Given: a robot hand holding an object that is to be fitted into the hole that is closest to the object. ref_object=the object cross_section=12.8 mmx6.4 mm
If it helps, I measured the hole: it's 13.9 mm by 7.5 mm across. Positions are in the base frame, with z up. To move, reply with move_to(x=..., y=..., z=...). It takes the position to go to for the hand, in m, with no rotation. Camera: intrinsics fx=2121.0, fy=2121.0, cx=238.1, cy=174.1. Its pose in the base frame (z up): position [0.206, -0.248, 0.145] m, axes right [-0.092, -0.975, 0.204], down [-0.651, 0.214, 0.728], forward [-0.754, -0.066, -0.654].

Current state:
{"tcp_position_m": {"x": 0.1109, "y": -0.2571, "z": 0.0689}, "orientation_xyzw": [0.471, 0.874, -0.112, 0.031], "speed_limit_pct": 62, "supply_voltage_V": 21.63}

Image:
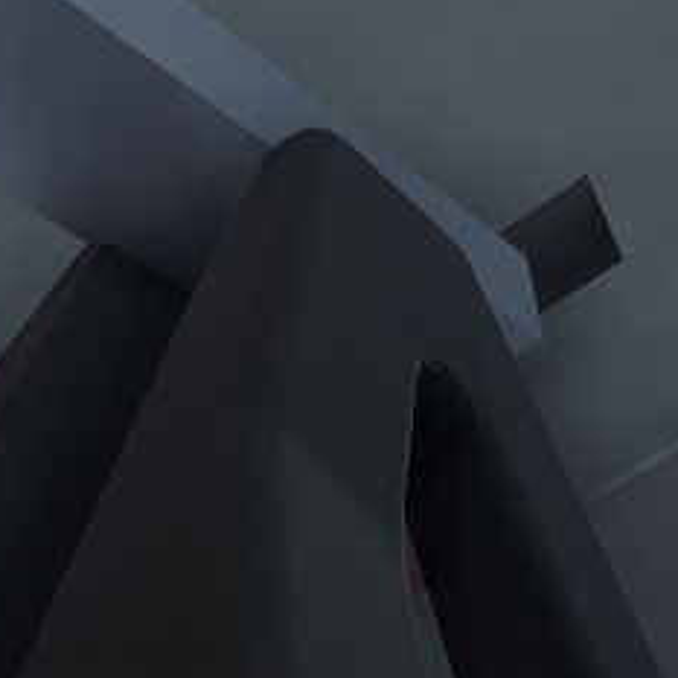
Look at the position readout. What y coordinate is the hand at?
-0.2571 m
